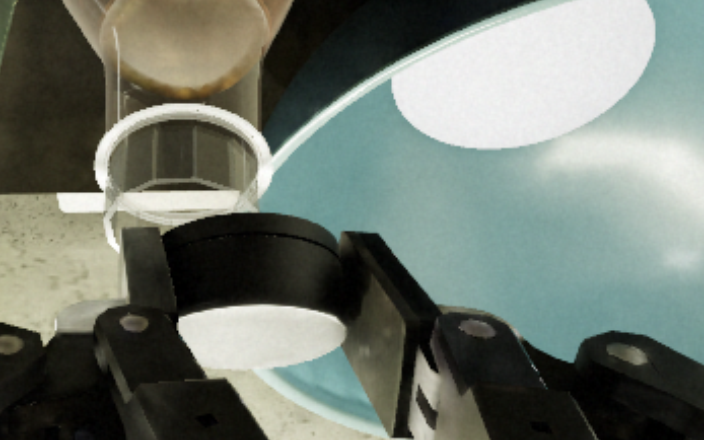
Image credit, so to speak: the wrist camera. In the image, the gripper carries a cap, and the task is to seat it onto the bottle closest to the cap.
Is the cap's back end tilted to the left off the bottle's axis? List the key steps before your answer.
Leading end at [240, 254]
10 mm back along its center line: [245, 300]
If it were straight, that would be at [243, 296]
The difference has a component of 2.7 px to the right
At about 5.2 px/mm, that's 2.7 / 5.2 = 0.5 mm
Its back end leans asin(0.5 / 10) = 3° that way, so its leading end points to the left
Final answer: no
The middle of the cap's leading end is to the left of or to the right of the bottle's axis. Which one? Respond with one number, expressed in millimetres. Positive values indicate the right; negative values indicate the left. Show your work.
Leading end at [240, 254], bottle at [181, 228]
Gap along the axis ≈ 5.8 mm
Pushed straight on, it lands at [239, 231]
Its miss has a component of 58.0 px to the right
Scale that way ≈ 4.86 px/mm
Offset = 58.0 / 4.86 = 11.9 mm
Final answer: 11.9
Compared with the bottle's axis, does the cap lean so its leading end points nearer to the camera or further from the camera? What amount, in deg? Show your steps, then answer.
If it were straight, the cap would be seen about 54° from end-on
It's seen about 65° from end-on
Its back end leans 65 - 54 = 11° further from the camera, so its leading end points nearer to the camera
Final answer: nearer, 11 deg
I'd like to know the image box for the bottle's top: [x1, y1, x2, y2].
[103, 177, 261, 274]
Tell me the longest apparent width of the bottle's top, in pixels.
158 px
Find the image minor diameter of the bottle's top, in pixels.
97 px
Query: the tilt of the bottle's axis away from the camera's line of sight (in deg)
52 deg
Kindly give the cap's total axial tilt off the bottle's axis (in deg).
11 deg
